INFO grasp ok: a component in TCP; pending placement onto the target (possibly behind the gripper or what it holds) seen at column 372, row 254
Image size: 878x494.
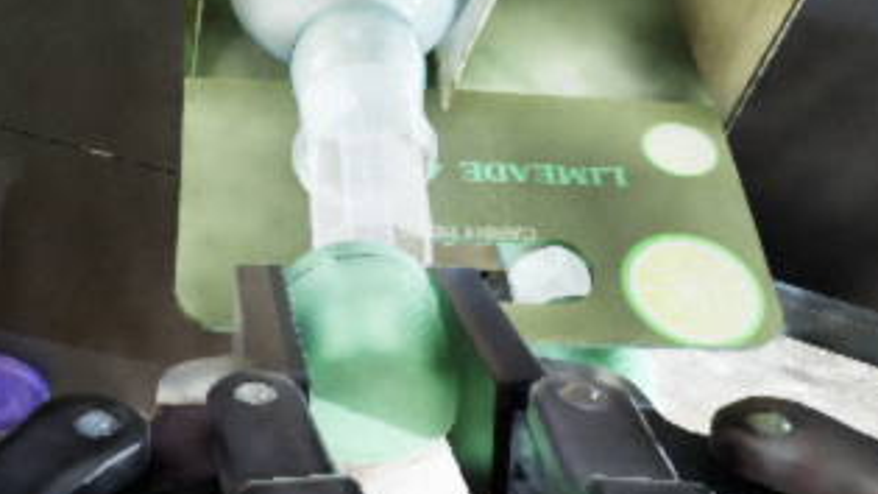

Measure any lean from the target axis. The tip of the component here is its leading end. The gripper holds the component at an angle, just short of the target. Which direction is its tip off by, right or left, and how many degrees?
Left, 5.6 degrees
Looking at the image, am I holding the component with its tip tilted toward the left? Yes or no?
Yes
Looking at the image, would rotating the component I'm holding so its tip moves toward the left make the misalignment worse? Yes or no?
Yes
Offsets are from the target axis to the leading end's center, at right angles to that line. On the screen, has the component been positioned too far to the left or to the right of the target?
It has been positioned too far to the left.
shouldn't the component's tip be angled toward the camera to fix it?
yes
